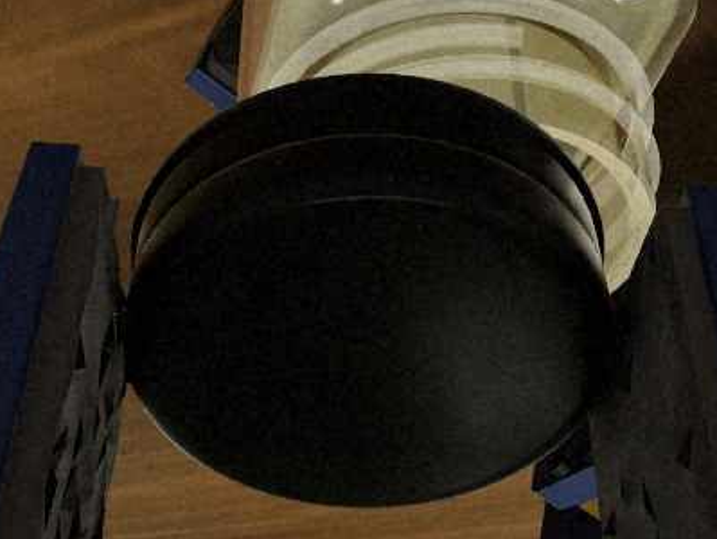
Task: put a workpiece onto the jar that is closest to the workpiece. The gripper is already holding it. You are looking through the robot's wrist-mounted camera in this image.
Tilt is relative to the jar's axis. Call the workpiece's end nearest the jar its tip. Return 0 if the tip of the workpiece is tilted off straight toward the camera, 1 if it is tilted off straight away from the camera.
1

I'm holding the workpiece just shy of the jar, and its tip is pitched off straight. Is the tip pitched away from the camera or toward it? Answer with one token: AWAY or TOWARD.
AWAY

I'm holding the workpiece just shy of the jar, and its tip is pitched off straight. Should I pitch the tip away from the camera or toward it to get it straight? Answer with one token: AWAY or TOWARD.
TOWARD

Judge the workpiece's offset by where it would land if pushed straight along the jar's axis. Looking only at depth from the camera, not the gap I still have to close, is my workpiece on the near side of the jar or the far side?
It's on the near side.

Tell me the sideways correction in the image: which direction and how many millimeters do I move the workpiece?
Right, 9 mm

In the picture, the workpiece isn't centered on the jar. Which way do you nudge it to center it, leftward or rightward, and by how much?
Rightward, 9 mm
